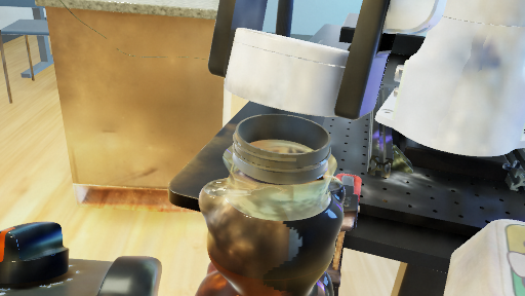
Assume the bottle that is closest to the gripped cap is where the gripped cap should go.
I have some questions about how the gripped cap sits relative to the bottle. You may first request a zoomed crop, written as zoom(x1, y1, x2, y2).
zoom(180, 0, 370, 190)
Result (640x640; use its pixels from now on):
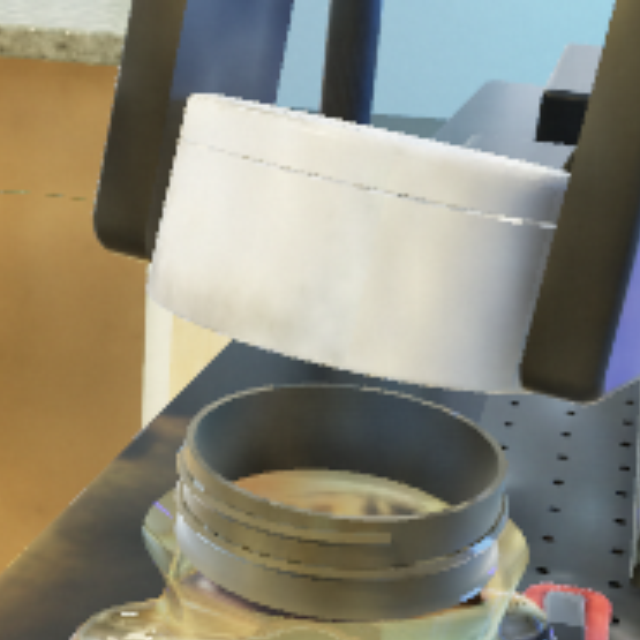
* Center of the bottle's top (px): (346, 444)
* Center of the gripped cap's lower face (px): (352, 332)
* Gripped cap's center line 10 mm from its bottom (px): (375, 231)
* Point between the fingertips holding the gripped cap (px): (368, 322)
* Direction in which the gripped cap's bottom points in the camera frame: [-0.21, 0.94, 0.28]
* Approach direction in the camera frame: [-0.08, 0.89, 0.45]
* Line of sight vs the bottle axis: 66°
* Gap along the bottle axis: 0.013 m
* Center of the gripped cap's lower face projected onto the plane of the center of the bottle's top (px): (339, 450)

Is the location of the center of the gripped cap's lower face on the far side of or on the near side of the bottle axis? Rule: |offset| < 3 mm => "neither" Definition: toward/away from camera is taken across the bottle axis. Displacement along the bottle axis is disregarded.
neither

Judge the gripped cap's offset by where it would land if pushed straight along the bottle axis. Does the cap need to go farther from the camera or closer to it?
Farther from the camera, by 1 mm.

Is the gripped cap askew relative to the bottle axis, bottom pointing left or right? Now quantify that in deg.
7° left

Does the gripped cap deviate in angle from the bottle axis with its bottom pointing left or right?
Left

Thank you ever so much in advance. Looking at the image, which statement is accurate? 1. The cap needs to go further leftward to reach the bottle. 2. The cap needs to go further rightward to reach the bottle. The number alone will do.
2

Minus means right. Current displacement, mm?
1 mm

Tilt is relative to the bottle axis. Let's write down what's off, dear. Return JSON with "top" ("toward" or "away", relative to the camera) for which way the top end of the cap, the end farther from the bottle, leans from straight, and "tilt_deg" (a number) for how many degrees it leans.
{"top": "away", "tilt_deg": 11}
